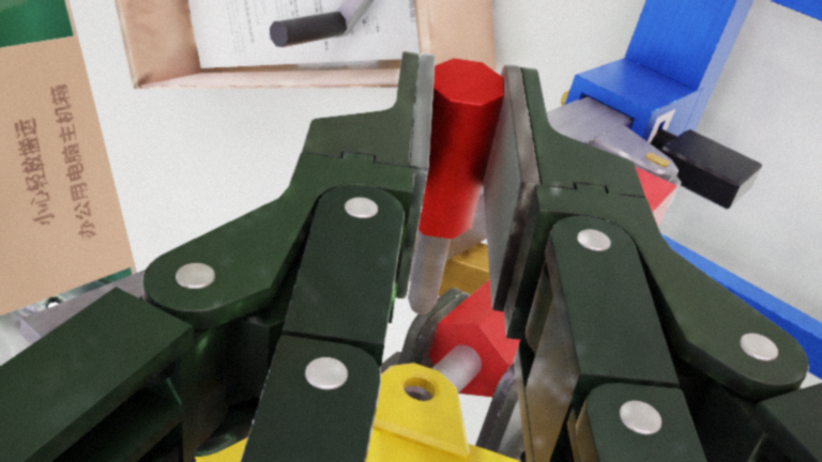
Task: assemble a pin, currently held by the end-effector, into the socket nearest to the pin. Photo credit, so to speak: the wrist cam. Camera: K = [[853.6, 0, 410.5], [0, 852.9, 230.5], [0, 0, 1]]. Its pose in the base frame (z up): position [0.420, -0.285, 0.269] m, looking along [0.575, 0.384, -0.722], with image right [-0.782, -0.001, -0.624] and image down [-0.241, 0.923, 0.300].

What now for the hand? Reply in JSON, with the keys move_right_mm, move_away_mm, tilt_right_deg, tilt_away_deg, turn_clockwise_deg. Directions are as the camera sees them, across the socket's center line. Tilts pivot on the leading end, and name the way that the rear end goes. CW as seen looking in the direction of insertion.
{"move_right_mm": 4.8, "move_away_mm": -14.1, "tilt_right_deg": 3, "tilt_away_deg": 14, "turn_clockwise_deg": 0}
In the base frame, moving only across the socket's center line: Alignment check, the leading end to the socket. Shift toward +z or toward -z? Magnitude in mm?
+z, 10.3 mm
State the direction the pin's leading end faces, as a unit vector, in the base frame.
[0.33, 0.92, -0.22]
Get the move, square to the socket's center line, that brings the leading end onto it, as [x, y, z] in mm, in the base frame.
[-10.5, 2.8, 10.3]
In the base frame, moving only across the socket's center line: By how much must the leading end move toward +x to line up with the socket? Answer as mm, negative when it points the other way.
-10.5
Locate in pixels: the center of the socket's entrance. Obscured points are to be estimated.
[420, 387]
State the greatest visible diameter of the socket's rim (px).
33 px
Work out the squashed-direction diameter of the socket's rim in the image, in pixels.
22 px
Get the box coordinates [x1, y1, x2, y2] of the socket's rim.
[403, 375, 436, 398]
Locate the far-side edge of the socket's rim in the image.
[423, 376]
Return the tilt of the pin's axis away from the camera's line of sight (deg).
41°
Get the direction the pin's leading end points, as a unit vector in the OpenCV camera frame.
[-0.12, 0.70, 0.70]
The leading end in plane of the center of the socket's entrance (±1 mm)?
no
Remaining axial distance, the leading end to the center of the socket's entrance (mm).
8.4 mm
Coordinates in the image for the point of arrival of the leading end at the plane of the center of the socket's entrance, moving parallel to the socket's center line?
[411, 337]
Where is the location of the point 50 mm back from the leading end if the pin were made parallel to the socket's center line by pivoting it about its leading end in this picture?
[489, 82]
